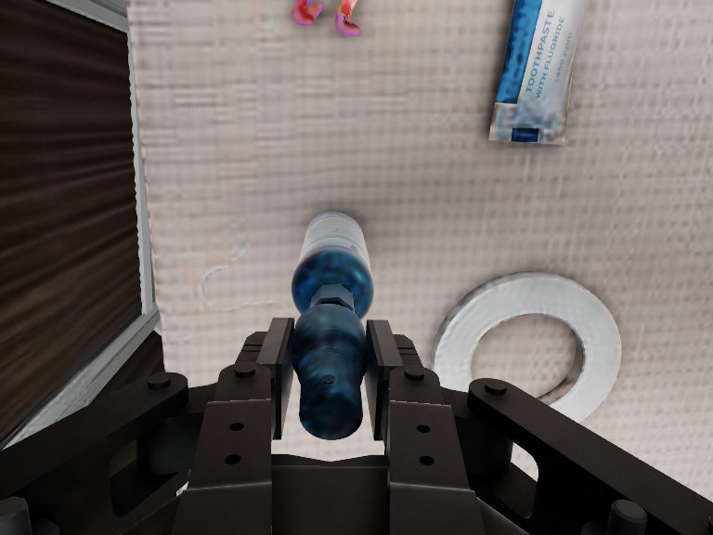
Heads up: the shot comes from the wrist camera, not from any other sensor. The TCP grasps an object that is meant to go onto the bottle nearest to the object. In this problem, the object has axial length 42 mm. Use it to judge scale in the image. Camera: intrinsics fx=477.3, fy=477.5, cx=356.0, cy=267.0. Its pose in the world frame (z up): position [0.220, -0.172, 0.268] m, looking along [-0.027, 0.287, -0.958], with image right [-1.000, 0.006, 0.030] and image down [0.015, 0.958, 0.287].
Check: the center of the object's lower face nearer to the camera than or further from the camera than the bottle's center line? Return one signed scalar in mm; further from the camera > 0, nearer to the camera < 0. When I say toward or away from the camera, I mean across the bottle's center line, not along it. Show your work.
Leading end at [329, 333], bottle at [331, 319]
Gap along the axis ≈ 23.3 mm
Pushed straight on, it lands at [331, 308]
Its miss has a component of 10.7 px nearer to the camera
Scale that way ≈ 2.35 px/mm
Offset = 10.7 / 2.35 = 4.6 mm
Final answer: -4.6

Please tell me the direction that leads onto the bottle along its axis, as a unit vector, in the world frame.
[0.00, 0.00, -1.00]

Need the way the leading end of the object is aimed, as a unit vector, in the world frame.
[0.00, -0.13, -0.99]

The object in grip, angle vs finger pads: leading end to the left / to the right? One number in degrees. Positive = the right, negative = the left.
0

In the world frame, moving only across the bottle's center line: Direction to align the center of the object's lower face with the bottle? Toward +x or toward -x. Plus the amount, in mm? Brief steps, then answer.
Move to the right ≈ 0.4 mm, along [-1.00, 0.07, 0.00]
Move further from the camera ≈ 4.6 mm, along [0.07, 1.00, 0.00]
x: 0.4 × -1.0 + 4.6 × 0.07 = -0.1 mm
Final answer: 0.1 mm -x

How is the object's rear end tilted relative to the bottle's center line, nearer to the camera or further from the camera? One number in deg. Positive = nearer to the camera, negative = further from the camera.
-8

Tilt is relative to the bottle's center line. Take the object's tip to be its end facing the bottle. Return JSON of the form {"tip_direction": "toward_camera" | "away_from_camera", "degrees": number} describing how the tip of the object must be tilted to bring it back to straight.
{"tip_direction": "away_from_camera", "degrees": 8}

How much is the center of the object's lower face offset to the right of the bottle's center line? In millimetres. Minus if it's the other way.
-0.4

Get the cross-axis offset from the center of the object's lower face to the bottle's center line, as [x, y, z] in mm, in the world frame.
[-0.1, 4.6, 0.0]
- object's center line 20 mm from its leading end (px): [328, 367]
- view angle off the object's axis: 32°
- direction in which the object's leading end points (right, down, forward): [-0.03, -0.41, 0.91]
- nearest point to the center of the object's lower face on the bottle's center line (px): [330, 345]
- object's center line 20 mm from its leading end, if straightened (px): [328, 360]
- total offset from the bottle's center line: 4.6 mm
